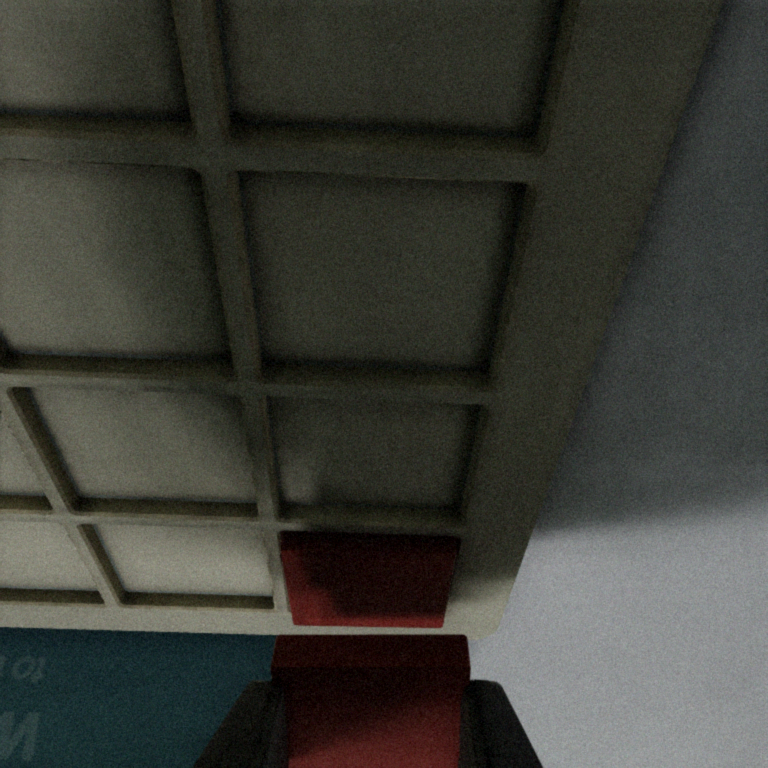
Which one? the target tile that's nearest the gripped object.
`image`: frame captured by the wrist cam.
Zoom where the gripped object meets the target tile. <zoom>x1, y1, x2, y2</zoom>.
<zoom>170, 388, 550, 768</zoom>
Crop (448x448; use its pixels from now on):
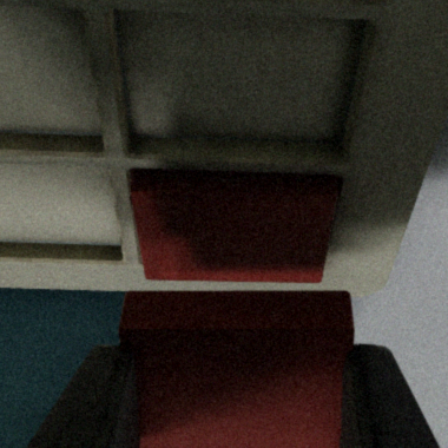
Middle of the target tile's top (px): (233, 241)
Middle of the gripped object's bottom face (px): (239, 365)
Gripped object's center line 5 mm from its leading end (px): (238, 403)
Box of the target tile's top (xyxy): [128, 190, 339, 285]
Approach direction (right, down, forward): [0.01, -0.73, 0.68]
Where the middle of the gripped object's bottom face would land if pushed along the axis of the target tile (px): (242, 240)
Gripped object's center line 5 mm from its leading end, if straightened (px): (238, 410)
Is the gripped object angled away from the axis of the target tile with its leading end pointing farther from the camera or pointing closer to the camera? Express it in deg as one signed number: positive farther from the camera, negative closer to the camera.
19
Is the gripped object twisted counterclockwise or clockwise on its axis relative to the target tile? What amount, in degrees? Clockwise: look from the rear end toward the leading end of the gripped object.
Counterclockwise, 2°
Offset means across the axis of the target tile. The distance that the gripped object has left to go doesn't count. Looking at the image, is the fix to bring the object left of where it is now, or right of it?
The fix is to bring it left.
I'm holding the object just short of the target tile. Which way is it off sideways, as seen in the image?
Right.
